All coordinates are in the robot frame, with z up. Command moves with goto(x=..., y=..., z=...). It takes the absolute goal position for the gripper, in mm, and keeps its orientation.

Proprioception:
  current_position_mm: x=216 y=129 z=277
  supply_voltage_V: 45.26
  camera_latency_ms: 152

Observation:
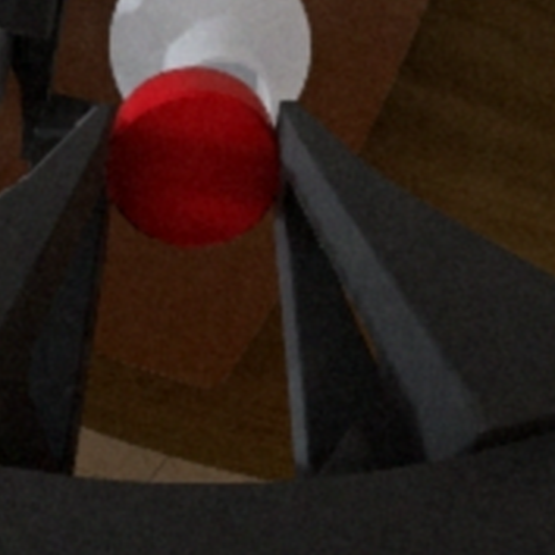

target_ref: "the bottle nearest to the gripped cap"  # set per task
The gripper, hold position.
goto(x=216, y=129, z=277)
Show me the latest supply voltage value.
45.26 V
